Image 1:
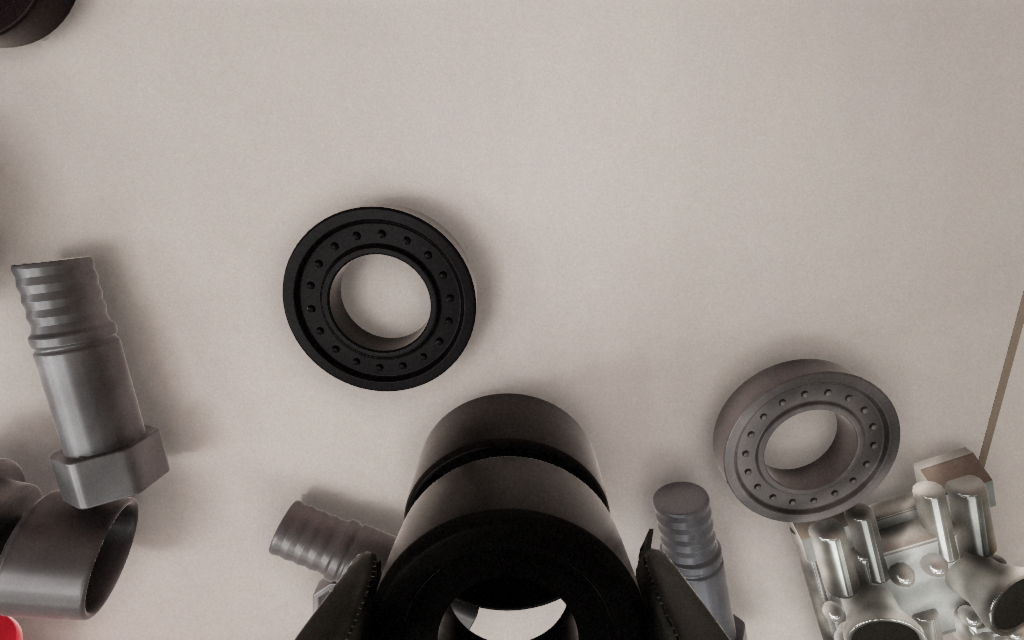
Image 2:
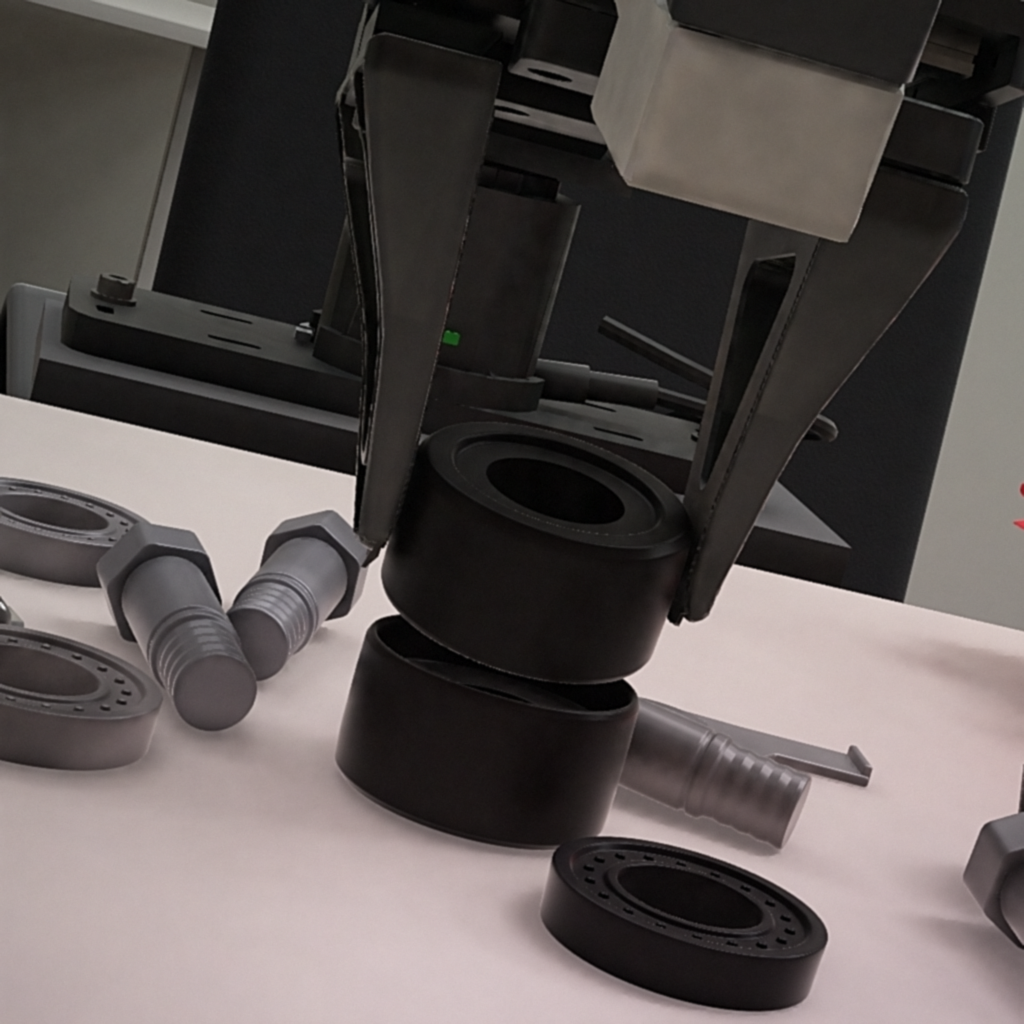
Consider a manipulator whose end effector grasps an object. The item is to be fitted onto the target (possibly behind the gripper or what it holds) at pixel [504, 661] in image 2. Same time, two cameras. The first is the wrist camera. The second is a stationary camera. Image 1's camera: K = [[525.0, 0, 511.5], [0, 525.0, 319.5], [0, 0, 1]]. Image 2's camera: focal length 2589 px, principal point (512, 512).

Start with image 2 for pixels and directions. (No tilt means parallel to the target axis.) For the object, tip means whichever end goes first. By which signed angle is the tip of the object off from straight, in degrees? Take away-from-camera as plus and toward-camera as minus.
+11°
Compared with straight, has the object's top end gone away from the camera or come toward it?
Toward
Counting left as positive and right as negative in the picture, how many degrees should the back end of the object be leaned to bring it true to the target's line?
2°
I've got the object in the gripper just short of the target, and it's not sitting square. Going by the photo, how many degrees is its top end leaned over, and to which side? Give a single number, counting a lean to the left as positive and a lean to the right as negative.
-2°
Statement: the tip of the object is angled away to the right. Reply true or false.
false
